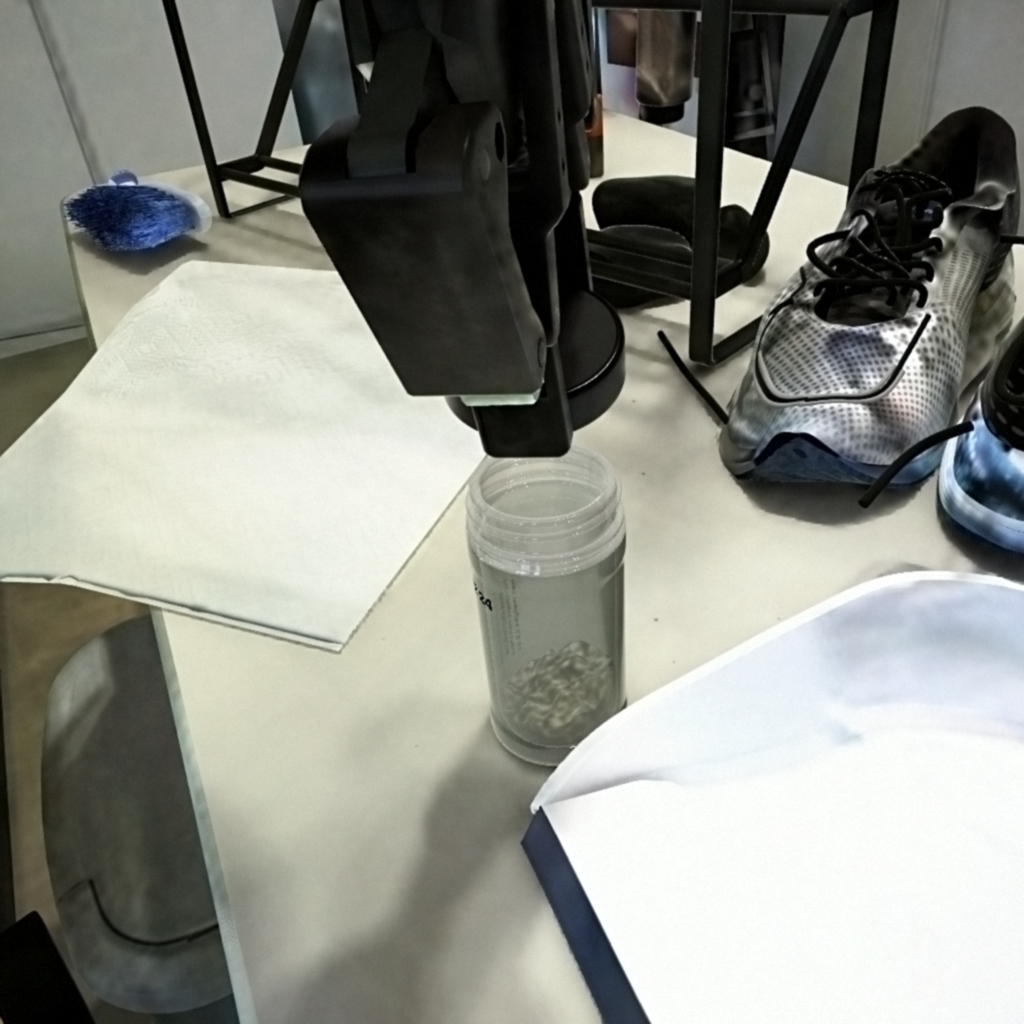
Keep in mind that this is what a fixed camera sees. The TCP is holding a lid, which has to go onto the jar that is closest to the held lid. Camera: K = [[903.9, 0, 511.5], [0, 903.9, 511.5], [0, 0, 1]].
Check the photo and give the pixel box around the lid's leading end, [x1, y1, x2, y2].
[442, 314, 625, 441]
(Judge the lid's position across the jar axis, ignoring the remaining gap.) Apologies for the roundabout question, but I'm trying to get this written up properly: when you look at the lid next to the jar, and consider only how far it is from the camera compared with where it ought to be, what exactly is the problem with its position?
It's too far from the camera
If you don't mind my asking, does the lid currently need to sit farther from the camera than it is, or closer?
closer
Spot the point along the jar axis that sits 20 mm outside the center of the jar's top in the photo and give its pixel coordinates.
[537, 418]
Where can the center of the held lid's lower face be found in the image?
[533, 374]
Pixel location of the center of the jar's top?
[542, 478]
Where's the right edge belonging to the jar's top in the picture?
[616, 472]
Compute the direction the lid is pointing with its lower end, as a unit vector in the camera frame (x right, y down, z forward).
[0.10, 0.62, 0.78]
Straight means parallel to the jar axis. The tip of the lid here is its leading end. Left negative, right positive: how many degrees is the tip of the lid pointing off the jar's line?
2°
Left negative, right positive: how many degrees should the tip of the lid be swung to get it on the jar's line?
-2°
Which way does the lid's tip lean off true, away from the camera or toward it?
Away
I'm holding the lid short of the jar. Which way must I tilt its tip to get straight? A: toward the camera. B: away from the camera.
A
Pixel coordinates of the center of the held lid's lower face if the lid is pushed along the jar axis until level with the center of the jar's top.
[540, 471]
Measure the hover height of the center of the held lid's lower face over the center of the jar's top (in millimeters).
31.7
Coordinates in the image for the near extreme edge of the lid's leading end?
[538, 441]
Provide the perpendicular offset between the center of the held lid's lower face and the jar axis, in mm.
3.7
